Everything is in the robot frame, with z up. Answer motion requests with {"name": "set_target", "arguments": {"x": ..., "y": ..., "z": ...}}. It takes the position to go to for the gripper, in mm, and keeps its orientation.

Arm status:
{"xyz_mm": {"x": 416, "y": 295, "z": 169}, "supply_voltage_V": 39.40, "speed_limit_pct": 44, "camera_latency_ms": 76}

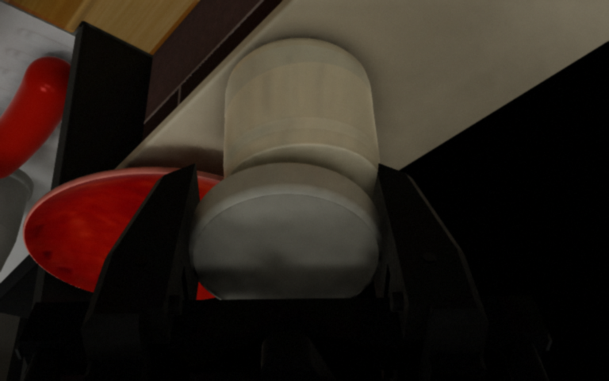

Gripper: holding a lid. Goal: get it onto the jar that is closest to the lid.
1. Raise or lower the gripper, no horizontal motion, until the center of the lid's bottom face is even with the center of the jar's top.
{"name": "set_target", "arguments": {"x": 416, "y": 295, "z": 158}}
